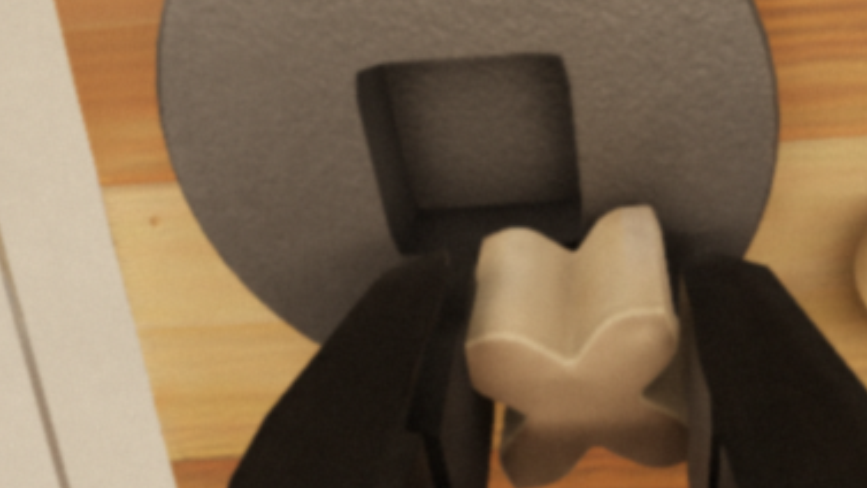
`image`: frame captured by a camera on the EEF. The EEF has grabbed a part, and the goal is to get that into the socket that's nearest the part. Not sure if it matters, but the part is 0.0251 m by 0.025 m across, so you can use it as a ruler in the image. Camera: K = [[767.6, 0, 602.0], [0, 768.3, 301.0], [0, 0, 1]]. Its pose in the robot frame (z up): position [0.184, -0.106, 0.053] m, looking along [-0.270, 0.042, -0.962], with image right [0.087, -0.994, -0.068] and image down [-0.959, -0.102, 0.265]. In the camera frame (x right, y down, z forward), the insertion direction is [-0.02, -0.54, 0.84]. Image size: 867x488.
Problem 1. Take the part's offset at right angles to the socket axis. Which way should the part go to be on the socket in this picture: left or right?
left
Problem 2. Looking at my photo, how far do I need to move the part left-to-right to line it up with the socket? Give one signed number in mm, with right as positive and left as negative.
-17.5 mm
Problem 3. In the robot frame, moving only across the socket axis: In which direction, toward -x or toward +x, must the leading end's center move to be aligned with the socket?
+x
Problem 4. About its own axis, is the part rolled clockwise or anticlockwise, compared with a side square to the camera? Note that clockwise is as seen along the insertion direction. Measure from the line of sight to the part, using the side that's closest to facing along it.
Anticlockwise
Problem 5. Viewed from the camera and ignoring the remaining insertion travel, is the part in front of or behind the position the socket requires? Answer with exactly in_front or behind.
behind
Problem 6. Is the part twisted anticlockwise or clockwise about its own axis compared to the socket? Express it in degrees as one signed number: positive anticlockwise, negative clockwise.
+8
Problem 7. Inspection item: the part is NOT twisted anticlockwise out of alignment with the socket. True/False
False
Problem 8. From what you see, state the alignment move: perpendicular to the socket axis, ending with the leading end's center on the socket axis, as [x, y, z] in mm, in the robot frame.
[16.9, 15.6, 6.9]
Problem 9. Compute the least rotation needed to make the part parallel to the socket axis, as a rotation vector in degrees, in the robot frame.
[0, 2, 0]
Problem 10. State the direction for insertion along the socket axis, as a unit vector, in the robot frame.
[0.29, 0.11, -0.95]
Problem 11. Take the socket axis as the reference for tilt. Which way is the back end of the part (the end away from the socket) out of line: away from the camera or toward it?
Away from the camera
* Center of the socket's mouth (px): x=475, y=160
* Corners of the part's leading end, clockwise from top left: x=477, y=231, x=655, y=197, x=681, y=341, x=523, y=368
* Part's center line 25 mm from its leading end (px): x=583, y=404
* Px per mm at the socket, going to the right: 7.5
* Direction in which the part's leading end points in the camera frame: [-0.01, -0.56, 0.83]
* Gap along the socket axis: 2.1 mm
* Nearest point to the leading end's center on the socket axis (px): x=473, y=167
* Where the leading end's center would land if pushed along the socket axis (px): x=584, y=281
